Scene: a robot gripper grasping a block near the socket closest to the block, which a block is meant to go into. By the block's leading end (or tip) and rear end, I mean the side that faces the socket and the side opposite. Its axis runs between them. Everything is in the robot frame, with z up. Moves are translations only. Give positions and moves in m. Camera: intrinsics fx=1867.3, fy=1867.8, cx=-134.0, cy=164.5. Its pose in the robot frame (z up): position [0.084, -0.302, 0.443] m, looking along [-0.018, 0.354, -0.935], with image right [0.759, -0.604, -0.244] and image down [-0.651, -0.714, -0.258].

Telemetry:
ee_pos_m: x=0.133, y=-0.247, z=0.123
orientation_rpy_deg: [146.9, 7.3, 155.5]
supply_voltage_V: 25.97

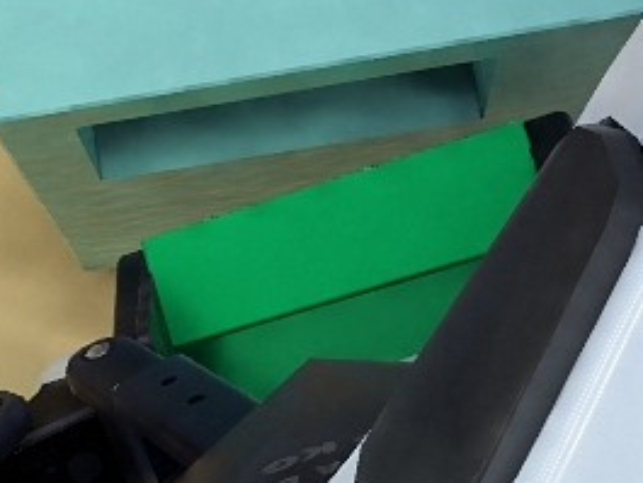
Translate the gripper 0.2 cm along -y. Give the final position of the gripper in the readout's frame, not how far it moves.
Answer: x=0.133, y=-0.249, z=0.123
